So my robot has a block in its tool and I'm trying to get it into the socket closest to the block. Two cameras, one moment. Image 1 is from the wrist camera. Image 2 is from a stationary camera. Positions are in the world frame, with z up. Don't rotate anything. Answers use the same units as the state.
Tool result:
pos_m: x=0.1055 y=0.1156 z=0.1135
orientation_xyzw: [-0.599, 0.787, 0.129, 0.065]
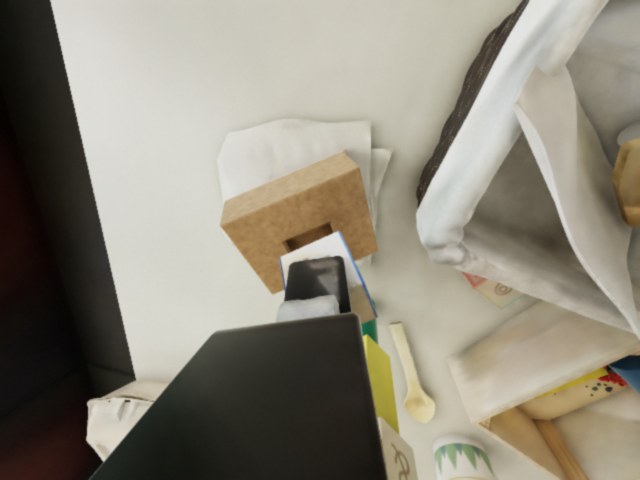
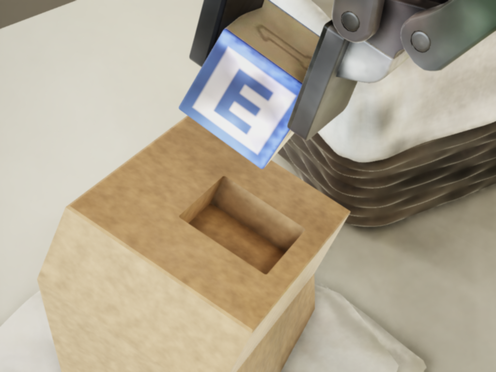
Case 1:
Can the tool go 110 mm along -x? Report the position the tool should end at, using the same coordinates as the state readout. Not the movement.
x=-0.0045 y=0.1156 z=0.1135
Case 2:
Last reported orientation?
[-0.599, 0.787, 0.129, 0.065]
